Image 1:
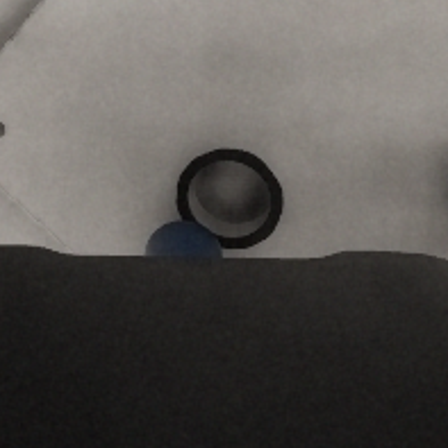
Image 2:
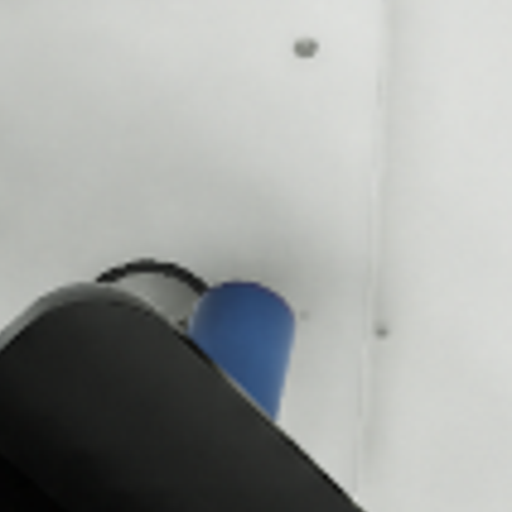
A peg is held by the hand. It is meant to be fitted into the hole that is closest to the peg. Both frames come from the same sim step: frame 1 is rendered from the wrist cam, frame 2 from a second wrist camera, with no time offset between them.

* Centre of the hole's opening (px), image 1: [228, 200]
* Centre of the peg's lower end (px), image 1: [183, 256]
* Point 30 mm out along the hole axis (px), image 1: [206, 265]
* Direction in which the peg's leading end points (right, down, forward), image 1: [0.06, -0.18, 0.98]
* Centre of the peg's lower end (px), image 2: [244, 322]
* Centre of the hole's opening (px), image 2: [150, 316]
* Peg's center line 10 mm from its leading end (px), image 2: [233, 362]
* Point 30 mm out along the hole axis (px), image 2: [140, 455]
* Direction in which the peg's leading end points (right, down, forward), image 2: [0.15, -0.67, 0.73]
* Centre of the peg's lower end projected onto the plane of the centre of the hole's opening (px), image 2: [244, 307]
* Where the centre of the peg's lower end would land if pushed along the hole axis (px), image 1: [186, 249]
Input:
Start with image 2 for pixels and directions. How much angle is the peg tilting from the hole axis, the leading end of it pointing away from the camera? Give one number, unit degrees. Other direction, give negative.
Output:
3.2
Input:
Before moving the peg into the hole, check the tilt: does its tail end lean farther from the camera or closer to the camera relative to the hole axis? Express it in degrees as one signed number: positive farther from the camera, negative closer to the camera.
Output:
-3.2
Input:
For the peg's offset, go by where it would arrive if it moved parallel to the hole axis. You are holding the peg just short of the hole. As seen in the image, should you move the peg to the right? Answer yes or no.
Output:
No
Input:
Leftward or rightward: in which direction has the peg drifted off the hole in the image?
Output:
Rightward
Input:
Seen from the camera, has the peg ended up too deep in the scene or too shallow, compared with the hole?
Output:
Too shallow
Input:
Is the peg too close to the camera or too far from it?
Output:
Too close
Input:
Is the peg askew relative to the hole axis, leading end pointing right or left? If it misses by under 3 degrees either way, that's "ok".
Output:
Right
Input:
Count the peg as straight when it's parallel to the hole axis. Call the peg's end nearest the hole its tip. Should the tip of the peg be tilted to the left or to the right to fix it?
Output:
The tip should be tilted to the left.
